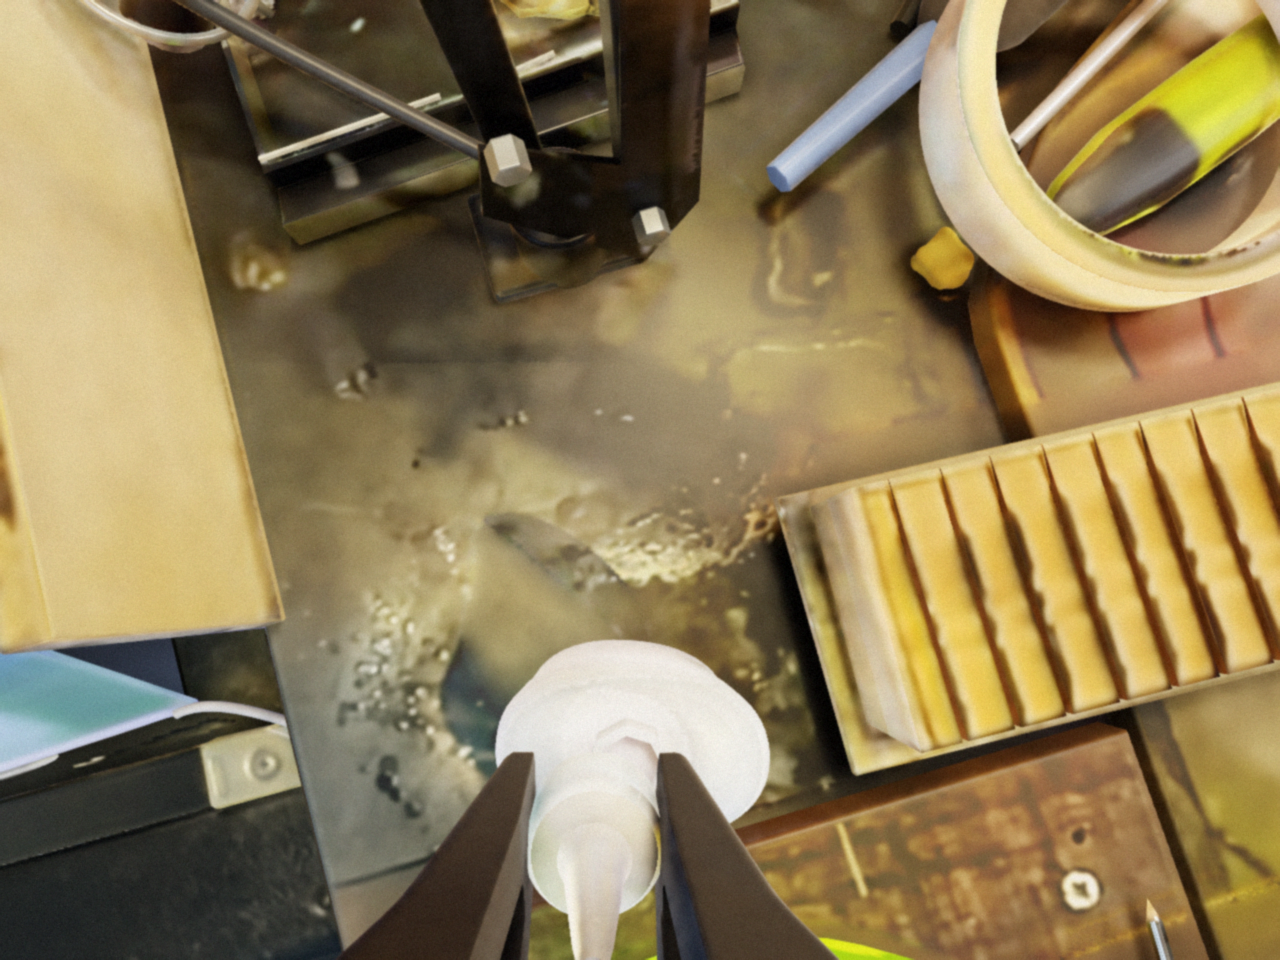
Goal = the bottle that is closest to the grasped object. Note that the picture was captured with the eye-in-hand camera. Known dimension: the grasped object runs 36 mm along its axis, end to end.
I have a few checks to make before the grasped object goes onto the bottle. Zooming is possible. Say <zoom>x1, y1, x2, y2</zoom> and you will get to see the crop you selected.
<zoom>390, 580, 770, 960</zoom>
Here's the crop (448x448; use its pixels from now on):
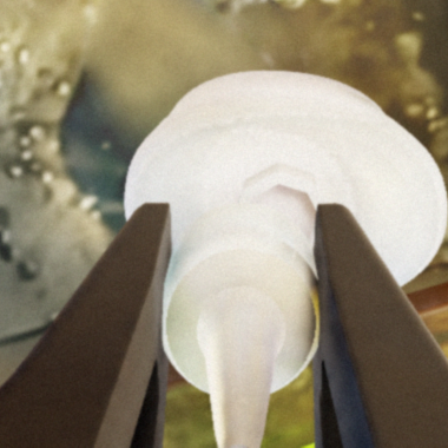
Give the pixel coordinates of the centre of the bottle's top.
[282, 224]
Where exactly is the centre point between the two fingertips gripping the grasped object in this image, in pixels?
[243, 248]
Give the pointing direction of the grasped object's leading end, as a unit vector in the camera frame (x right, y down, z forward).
[-0.04, 0.02, 1.00]
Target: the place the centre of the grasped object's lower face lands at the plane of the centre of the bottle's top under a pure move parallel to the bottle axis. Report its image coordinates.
[246, 249]
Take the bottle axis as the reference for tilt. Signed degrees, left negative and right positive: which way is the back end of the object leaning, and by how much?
+2°
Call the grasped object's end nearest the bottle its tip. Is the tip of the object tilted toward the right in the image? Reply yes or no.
no
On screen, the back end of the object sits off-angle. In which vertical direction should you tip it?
Up
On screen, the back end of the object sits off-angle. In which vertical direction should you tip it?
Up
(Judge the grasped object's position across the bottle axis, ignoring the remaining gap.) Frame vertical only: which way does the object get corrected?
Toward the top
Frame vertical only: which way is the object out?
Toward the bottom
